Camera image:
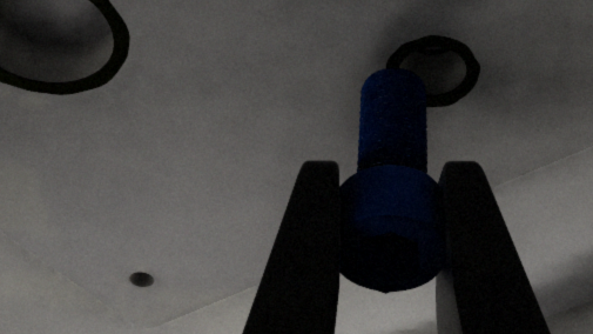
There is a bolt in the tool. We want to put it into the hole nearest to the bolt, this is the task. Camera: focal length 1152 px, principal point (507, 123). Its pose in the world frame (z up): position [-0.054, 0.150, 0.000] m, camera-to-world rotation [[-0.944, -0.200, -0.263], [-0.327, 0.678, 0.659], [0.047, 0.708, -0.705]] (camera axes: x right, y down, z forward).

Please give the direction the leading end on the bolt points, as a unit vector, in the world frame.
[-0.01, 0.06, -1.00]
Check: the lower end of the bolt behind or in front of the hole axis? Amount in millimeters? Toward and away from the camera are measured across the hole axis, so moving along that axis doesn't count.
In front, 1.1 mm
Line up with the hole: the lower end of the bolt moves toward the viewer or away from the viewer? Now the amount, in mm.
Away, 1.1 mm
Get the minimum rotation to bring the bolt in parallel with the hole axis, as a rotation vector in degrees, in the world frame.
[-4, -1, 0]
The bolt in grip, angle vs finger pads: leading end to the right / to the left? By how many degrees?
Right, 4°
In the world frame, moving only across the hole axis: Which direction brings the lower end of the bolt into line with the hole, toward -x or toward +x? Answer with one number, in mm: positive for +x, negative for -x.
-5.1
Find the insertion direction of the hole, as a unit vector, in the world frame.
[0.00, 0.00, -1.00]
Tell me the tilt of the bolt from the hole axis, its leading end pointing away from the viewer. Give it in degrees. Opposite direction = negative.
4
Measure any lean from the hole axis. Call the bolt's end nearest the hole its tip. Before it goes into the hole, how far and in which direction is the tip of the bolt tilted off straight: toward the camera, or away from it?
4° away from the camera
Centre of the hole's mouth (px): (432, 72)
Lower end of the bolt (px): (393, 89)
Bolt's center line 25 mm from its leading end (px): (390, 232)
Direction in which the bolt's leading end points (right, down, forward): [-0.06, -0.66, 0.75]
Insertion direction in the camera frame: [-0.05, -0.71, 0.70]
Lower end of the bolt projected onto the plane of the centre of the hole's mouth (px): (394, 65)
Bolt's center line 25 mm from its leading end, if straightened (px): (388, 242)
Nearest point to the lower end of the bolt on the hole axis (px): (432, 96)
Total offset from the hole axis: 5.1 mm
